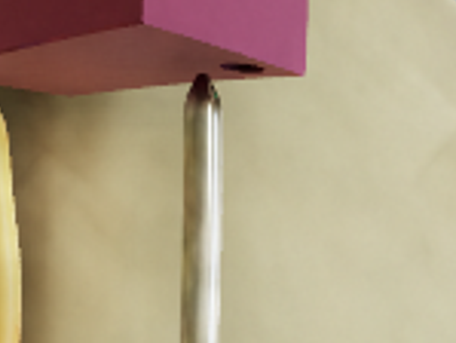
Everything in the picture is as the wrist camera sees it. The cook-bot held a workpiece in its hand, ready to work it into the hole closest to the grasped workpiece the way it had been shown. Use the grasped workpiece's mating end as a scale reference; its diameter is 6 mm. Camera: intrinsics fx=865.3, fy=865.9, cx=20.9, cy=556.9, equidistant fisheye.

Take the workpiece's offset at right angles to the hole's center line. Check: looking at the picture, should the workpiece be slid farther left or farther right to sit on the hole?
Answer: Farther right

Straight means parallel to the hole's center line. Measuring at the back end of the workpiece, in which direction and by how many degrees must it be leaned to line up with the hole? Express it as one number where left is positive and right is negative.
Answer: +3.4°

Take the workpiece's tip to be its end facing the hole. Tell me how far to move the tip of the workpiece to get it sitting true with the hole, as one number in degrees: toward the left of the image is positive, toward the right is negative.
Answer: -3.4°

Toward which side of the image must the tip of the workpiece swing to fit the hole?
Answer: Right
